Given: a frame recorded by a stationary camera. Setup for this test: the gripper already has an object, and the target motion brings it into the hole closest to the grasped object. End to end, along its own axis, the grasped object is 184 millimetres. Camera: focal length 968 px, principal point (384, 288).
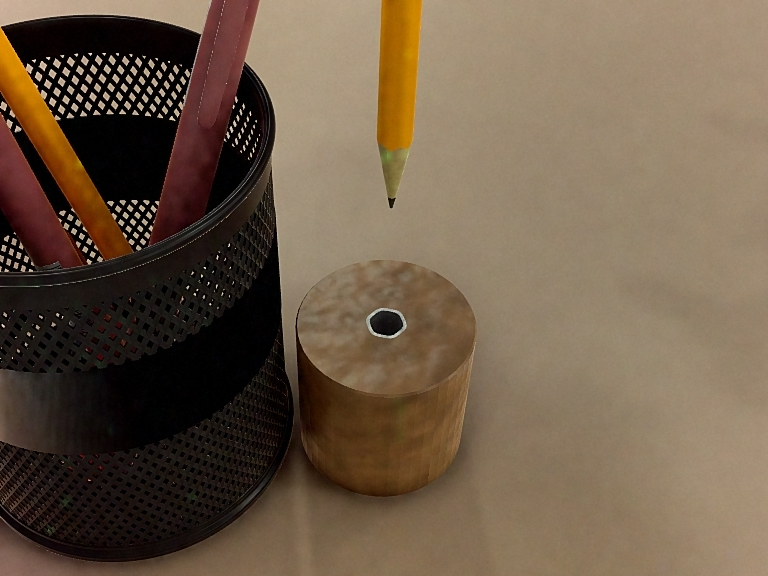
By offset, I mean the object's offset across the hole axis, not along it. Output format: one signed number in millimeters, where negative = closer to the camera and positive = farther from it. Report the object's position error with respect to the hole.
4.2
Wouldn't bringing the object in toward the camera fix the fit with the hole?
Yes
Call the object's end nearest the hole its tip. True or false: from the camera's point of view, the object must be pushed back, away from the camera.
False
